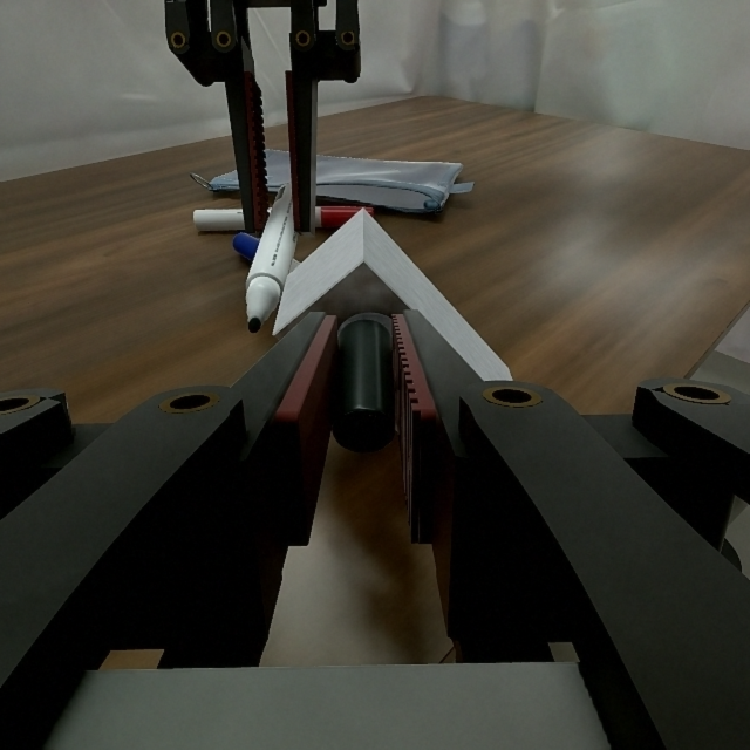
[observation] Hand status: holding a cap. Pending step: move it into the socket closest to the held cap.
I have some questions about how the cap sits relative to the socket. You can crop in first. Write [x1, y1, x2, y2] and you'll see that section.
[260, 230, 500, 470]
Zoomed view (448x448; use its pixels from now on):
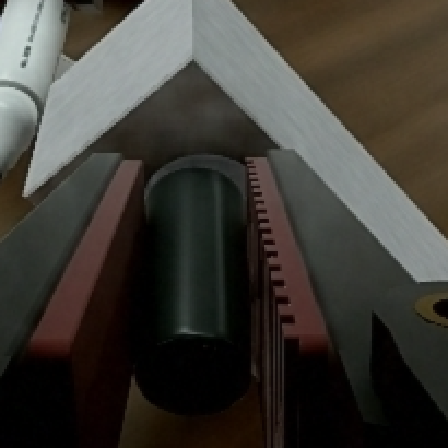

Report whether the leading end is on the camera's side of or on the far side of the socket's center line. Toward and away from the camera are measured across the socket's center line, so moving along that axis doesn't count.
camera's side

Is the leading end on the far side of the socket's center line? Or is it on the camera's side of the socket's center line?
camera's side

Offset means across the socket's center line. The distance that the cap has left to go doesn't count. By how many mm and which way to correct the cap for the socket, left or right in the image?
1.5 mm right

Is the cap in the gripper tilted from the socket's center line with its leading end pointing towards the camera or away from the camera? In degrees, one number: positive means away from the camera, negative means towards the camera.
2.4

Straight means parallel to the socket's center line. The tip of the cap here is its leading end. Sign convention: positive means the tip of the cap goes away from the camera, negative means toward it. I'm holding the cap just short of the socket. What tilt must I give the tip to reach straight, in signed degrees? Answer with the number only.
-2.4

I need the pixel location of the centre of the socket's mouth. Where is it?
(204, 207)

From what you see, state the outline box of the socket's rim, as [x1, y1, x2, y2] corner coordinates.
[141, 154, 266, 255]

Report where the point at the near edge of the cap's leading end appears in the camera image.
(194, 165)

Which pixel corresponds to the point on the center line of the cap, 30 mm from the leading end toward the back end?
(193, 337)

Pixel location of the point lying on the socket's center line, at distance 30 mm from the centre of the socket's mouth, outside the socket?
(207, 335)

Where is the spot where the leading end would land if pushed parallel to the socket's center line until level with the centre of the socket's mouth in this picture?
(195, 196)

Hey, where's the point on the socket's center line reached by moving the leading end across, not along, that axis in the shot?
(204, 222)

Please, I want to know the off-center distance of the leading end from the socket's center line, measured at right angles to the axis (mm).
2.8 mm
